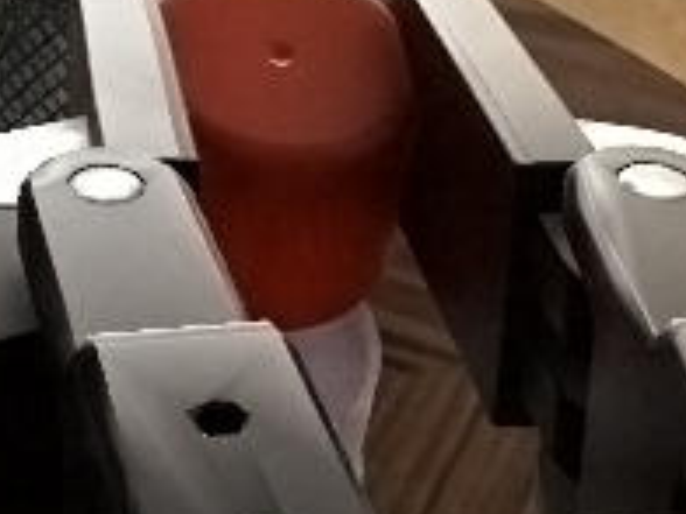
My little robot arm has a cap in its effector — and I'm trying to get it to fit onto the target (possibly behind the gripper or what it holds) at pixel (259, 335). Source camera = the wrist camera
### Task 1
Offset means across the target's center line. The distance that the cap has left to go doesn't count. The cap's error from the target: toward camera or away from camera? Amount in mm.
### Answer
Away from camera, 3.3 mm.
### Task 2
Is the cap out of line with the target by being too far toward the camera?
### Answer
No
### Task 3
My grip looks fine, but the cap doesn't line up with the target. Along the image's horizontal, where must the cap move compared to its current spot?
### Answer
To the right of it.
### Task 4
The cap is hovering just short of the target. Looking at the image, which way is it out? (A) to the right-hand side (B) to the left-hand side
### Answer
B
